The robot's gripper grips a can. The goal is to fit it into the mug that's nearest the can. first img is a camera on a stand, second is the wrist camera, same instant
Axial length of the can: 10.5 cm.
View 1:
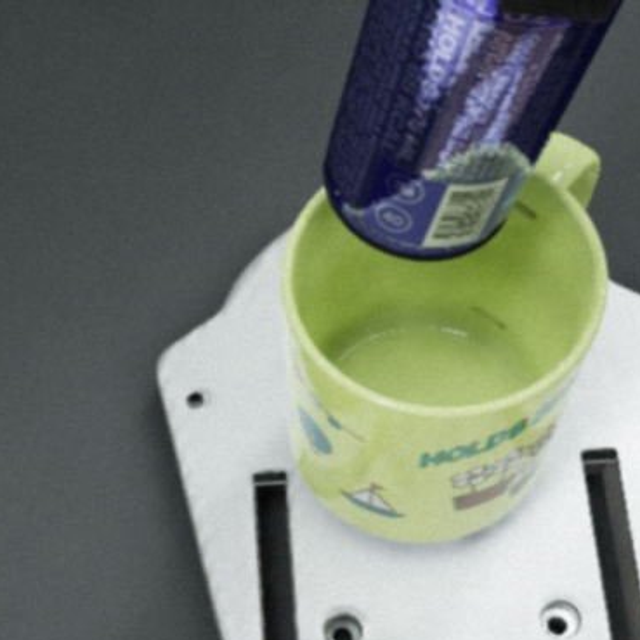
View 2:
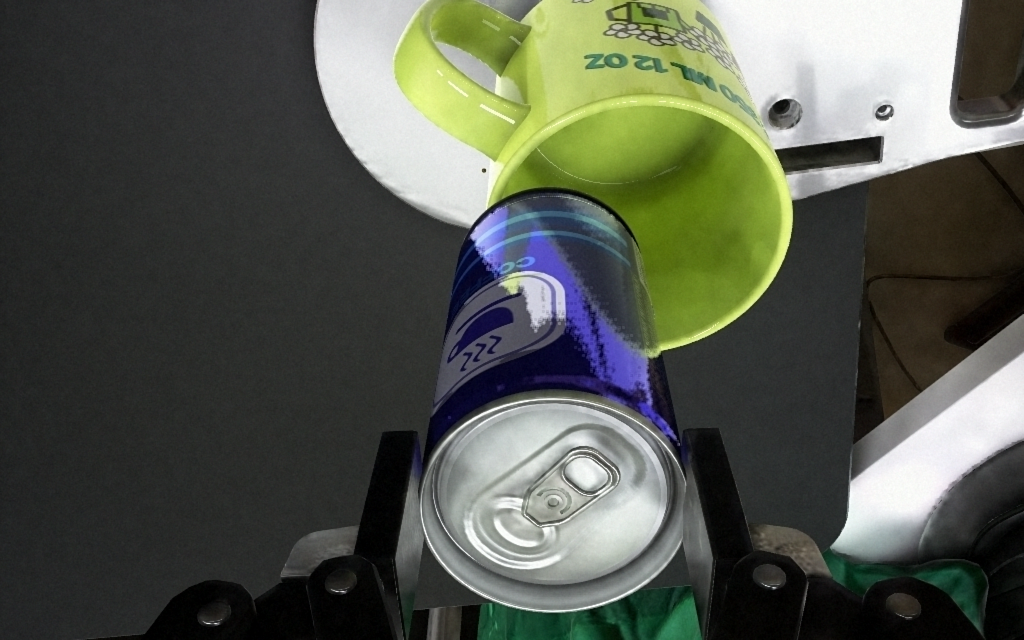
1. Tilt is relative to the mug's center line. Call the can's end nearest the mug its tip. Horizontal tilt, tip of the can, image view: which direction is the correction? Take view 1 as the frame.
Right
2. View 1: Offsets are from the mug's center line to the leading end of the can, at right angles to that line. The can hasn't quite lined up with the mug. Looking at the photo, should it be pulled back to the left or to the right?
It should be pulled back to the right.
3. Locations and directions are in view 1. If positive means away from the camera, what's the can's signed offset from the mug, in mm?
+24 mm
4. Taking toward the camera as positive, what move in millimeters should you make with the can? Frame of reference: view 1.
24 mm
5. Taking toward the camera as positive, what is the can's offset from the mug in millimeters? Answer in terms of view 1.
-24 mm
